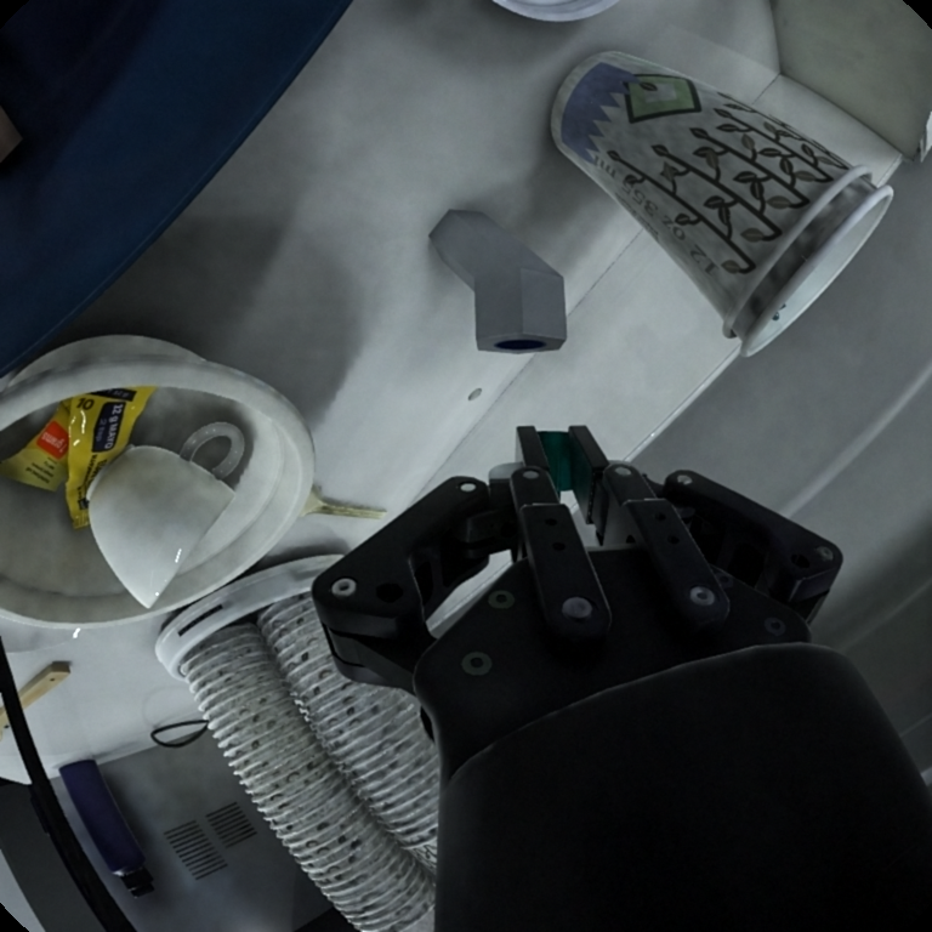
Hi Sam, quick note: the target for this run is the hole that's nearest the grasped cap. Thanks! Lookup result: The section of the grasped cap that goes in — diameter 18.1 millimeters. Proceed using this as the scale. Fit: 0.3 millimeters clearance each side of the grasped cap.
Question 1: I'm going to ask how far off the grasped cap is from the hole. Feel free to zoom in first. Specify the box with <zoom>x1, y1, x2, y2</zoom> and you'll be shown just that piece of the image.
<zoom>440, 310, 650, 520</zoom>
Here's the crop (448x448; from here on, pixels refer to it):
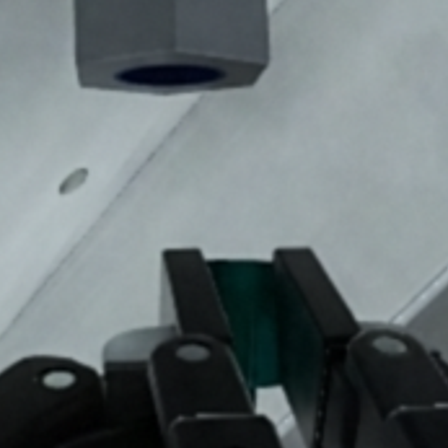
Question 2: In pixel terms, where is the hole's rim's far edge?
(172, 85)
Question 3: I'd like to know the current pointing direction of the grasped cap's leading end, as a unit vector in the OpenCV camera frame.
[0.01, -1.00, -0.04]
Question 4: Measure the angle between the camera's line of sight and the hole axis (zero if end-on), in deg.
78°
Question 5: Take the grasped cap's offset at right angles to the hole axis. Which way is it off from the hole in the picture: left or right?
Right
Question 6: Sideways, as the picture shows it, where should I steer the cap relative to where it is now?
Further left
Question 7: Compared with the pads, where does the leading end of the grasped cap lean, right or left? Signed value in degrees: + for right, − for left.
2
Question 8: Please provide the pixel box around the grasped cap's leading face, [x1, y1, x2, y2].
[195, 259, 277, 262]
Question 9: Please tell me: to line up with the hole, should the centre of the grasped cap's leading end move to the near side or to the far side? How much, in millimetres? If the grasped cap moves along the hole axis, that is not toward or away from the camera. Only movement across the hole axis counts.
Can't tell exactly from this view: probably between 7.0 mm to the near side and 3.0 mm to the far side. A closer look or another angle would help.
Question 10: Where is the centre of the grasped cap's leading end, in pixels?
(236, 260)
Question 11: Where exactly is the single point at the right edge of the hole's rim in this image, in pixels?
(220, 74)
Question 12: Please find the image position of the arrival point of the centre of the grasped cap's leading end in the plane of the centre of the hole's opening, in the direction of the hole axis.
(231, 77)
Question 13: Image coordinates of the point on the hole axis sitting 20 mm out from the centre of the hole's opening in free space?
(173, 182)
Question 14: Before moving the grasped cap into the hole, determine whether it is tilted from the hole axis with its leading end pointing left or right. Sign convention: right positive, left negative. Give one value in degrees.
2
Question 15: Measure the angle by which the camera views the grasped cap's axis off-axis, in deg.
88°
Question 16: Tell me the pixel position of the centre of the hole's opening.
(170, 76)
